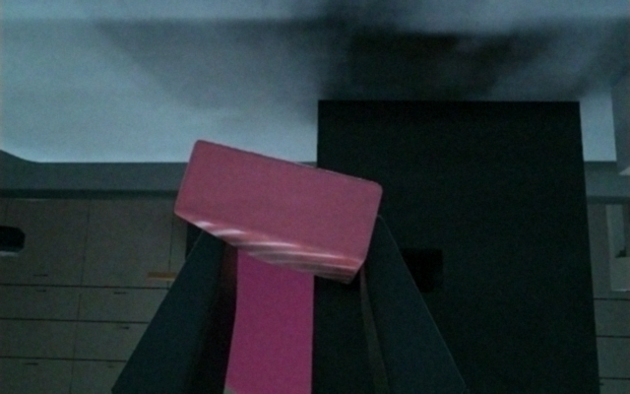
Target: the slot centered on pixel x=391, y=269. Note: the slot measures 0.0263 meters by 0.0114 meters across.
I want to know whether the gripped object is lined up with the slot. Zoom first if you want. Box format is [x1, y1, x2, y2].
[80, 4, 470, 394]
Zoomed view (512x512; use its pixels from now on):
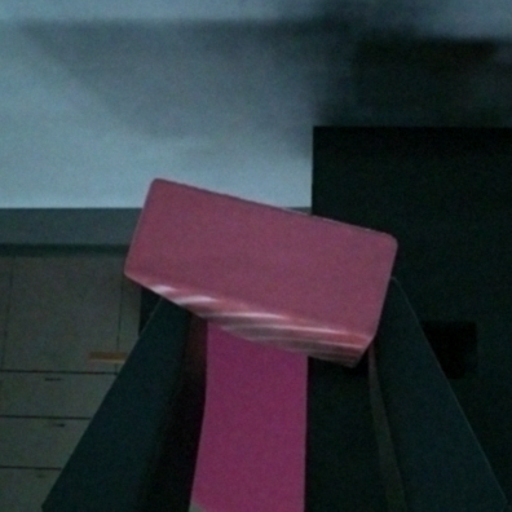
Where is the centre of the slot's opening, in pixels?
[410, 348]
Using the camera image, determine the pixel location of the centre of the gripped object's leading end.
[300, 327]
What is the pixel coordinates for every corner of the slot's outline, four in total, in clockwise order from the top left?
[343, 318], [476, 321], [477, 379], [343, 376]
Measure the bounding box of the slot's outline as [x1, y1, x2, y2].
[343, 318, 477, 379]
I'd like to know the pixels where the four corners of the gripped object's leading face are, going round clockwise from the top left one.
[246, 286], [368, 318], [355, 368], [232, 335]
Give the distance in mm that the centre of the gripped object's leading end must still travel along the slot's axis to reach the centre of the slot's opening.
Can't tell exactly from nearly end-on: roughly 0 to 4 mm. A side view would help.
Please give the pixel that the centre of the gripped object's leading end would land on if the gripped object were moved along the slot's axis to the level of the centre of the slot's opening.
[301, 327]
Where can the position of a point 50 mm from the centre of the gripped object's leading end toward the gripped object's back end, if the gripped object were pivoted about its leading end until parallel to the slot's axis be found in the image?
[278, 292]
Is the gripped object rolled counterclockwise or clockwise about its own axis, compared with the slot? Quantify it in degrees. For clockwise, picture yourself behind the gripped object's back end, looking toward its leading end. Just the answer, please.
clockwise, 13°
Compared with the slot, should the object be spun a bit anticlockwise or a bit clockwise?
anticlockwise
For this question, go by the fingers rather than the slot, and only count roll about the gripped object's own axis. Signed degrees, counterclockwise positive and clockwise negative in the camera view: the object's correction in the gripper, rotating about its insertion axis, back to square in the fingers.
16°
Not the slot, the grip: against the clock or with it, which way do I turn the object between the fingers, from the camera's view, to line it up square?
against
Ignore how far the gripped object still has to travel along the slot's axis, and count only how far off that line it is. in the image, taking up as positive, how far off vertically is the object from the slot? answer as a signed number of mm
+4.2 mm
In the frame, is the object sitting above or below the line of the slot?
Above
